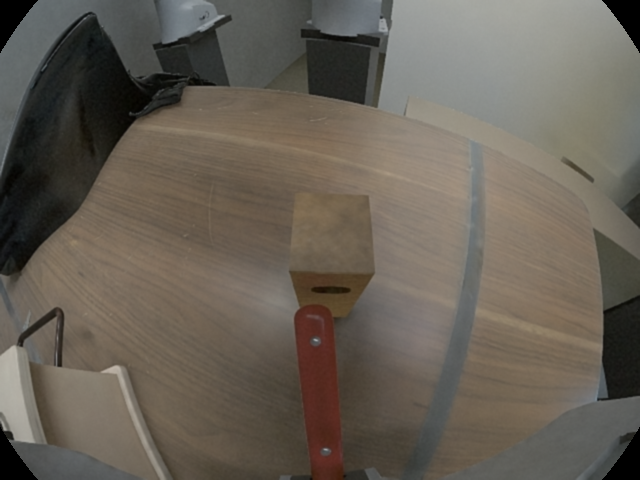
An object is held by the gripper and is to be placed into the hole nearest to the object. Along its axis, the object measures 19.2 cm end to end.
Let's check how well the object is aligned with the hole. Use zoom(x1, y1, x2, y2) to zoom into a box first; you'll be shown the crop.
zoom(220, 250, 400, 430)
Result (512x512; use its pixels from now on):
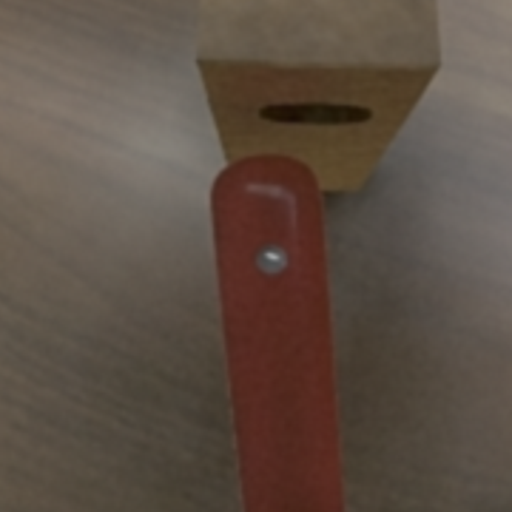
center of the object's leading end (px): (262, 155)
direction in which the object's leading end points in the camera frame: [-0.08, -0.90, 0.43]
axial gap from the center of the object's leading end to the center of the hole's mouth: 6.6 mm
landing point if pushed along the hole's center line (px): (264, 115)

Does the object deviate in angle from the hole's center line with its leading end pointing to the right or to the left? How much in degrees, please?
5.9 degrees left

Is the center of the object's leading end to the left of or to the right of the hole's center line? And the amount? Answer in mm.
8.1 mm left

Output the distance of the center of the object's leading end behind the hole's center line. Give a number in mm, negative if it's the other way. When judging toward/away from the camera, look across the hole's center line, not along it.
1.3

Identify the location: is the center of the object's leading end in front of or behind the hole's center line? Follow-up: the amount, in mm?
1.3 mm behind

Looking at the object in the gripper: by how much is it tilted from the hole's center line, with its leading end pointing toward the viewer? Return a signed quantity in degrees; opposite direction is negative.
1.5
